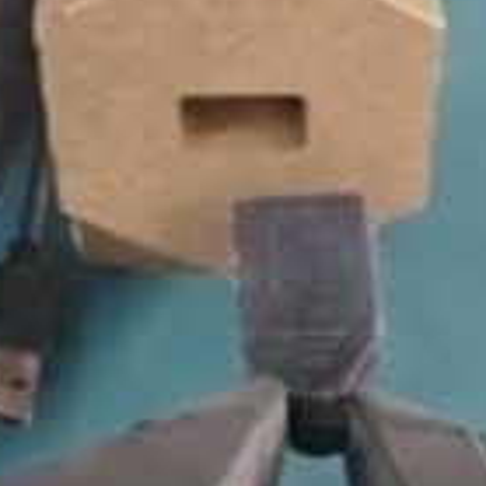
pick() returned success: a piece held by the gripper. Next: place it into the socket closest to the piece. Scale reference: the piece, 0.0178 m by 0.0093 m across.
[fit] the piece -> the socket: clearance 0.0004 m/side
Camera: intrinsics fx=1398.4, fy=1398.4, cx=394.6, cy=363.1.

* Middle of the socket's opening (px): (244, 123)
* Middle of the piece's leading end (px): (299, 215)
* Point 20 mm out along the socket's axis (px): (249, 214)
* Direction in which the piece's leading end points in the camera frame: [-0.10, -0.82, 0.56]
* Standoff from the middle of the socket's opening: 25 mm
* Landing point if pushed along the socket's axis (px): (289, 103)
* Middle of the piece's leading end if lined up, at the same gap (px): (250, 236)
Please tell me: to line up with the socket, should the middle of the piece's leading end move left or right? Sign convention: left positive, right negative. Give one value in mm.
7
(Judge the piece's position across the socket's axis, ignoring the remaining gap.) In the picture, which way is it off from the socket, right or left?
right
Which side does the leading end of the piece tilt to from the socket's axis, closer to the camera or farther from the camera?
Closer
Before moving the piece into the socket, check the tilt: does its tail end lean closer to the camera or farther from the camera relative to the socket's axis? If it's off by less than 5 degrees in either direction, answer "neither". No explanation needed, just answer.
Farther
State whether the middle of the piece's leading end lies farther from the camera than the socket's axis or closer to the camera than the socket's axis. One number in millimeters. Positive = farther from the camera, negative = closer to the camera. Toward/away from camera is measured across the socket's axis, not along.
-3
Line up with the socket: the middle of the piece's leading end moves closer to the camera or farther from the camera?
Farther
